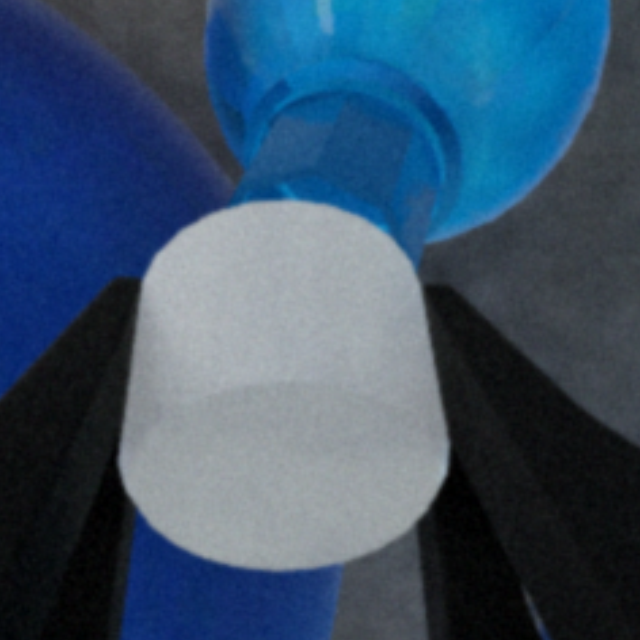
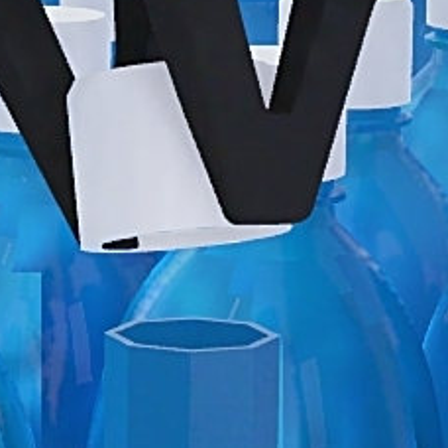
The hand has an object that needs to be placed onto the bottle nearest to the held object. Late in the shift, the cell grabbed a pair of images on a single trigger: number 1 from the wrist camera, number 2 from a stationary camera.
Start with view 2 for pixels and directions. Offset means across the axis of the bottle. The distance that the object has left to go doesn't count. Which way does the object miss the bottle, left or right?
left

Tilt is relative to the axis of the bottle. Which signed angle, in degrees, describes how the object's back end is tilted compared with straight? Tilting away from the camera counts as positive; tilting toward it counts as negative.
+15.5°

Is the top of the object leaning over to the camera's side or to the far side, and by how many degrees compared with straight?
To the far side, 15.5 degrees.

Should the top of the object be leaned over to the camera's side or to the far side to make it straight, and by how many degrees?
To the camera's side, 15.5 degrees.

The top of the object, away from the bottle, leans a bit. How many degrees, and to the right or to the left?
6.3° to the left

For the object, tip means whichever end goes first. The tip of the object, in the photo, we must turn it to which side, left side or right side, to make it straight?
left

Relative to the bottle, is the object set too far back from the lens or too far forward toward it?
Too far forward toward the lens, 1.4 mm.

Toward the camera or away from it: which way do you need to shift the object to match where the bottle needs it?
Away
